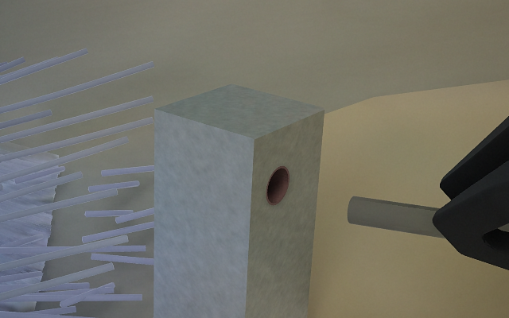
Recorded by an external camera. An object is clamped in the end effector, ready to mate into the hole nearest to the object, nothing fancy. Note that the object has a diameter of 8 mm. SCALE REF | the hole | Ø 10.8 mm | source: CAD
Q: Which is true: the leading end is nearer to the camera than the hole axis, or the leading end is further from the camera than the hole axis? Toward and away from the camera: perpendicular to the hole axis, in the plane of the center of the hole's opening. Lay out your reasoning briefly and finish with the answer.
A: Leading end at (351,209), hole at (277,185)
Gap along the axis ≈ 23.5 mm
Pushed straight in, it lands at (283,187)
Its miss has a component of 5.5 px further from the camera
Scale that way ≈ 1.67 px/mm
Offset = 5.5 / 1.67 = 3.3 mm
So: further
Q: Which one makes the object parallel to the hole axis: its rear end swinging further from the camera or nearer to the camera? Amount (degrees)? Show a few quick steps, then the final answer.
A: Leading end at (351,209)
20 mm back along its center line: (420,220)
If it were straight, that would be at (414,230)
The difference has a component of 4.0 px further from the camera
At about 1.28 px/mm, that's 4.0 / 1.28 = 3.1 mm
Its rear end leans asin(3.1 / 20) = 9° that way, so its leading end points nearer to the camera
So: 9° nearer
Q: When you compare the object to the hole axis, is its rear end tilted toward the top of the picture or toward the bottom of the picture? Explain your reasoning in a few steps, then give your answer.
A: Leading end at (351,209)
20 mm back along its center line: (420,220)
If it were straight, that would be at (414,230)
The difference has a component of 12.1 px toward the top of the picture
At about 3.65 px/mm, that's 12.1 / 3.65 = 3.3 mm
Its rear end leans asin(3.3 / 20) = 9° that way, so its leading end points toward the bottom of the picture
So: up
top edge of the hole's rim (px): (283,168)
